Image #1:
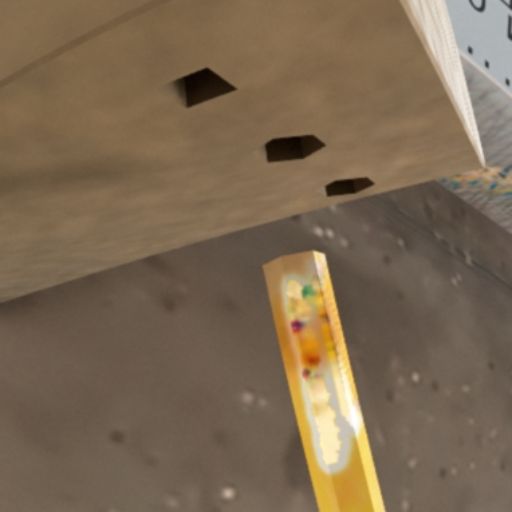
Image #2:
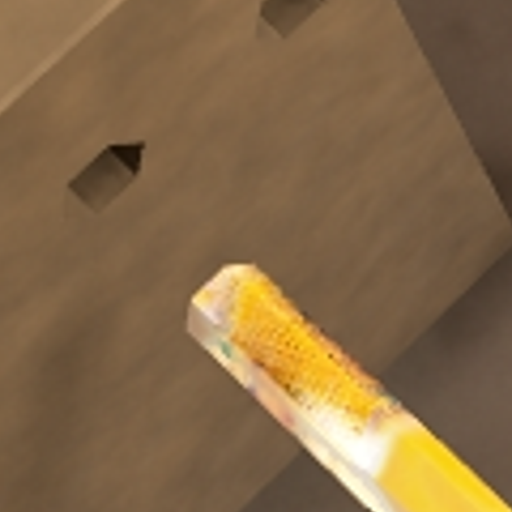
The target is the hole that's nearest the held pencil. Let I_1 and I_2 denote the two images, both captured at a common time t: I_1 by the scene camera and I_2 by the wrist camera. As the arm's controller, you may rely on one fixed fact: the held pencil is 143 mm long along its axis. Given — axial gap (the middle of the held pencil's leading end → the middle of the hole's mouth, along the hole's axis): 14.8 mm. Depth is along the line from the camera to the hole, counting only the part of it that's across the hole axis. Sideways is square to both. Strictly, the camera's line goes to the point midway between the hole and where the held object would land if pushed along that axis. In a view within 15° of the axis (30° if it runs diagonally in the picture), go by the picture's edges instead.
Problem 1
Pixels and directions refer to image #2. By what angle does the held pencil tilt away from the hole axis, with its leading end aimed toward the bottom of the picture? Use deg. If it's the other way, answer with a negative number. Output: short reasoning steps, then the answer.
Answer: Leading end at (219, 296)
20 mm back along its center line: (373, 445)
If it were straight, that would be at (373, 449)
The difference has a component of 3.1 px toward the top of the picture
At about 11.73 px/mm, that's 3.1 / 11.73 = 0.3 mm
Its back end leans asin(0.3 / 20) = 1° that way, so its leading end points toward the bottom of the picture
So: 1
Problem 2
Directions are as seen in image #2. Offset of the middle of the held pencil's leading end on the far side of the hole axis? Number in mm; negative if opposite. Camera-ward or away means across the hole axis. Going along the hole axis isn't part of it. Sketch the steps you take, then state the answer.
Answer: Image #2: leading end at (219, 296), hole at (102, 181)
Image #1: leading end at (293, 259), hole at (289, 149)
Let g be the gap along the axis, d the offset away from image #2's camera, and s the offset downward in image #2
s ≈ -0.1 mm
In image #2 it looks 14.1 mm out along the axis: 0.91 g + 0.42 d = 14.1
In image #1 it looks -1.6 mm across the axis (right is positive): -0.93 d - 0.37 s = -1.6
Solving: g = 14.7 mm, d = 1.8 mm
So: 1.8
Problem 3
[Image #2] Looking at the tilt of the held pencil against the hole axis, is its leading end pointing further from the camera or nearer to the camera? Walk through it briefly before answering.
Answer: Leading end at (219, 296)
20 mm back along its center line: (373, 445)
If it were straight, that would be at (373, 449)
The difference has a component of 3.5 px nearer to the camera
At about 3.42 px/mm, that's 3.5 / 3.42 = 1.0 mm
Its back end leans asin(1.0 / 20) = 3° that way, so its leading end points further from the camera
So: Further
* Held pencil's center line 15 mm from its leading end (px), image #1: (319, 374)
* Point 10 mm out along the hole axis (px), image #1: (300, 220)
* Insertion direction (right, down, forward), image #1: [-0.18, -0.98, 0.10]
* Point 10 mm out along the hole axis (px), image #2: (177, 255)
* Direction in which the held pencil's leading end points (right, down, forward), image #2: [-0.72, -0.64, 0.26]
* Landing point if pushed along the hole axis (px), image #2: (109, 186)
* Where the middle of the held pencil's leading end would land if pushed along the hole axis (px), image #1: (277, 152)
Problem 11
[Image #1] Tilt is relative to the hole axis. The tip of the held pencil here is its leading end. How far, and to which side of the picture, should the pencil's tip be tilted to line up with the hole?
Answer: 3° to the right
